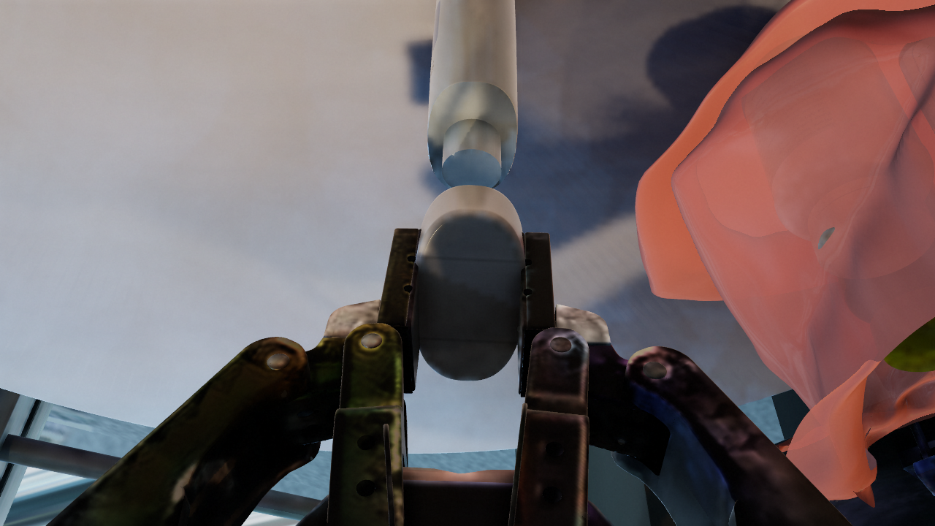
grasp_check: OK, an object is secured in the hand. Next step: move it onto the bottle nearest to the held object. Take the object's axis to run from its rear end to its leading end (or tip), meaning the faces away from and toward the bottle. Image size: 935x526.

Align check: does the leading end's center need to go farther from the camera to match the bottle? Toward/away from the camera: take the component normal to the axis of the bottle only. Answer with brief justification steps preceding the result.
Leading end at (469, 267), bottle at (471, 171)
Gap along the axis ≈ 40.9 mm
Pushed straight on, it lands at (473, 163)
Its miss has a component of 8.7 px closer to the camera
Scale that way ≈ 2.48 px/mm
Offset = 8.7 / 2.48 = 3.5 mm
=> Yes
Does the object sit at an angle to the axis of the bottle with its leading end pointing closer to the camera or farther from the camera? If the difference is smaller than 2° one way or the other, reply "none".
Farther
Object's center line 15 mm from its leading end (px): (468, 291)
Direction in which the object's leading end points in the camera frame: [0.02, -0.38, 0.93]
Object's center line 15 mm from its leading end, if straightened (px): (468, 313)
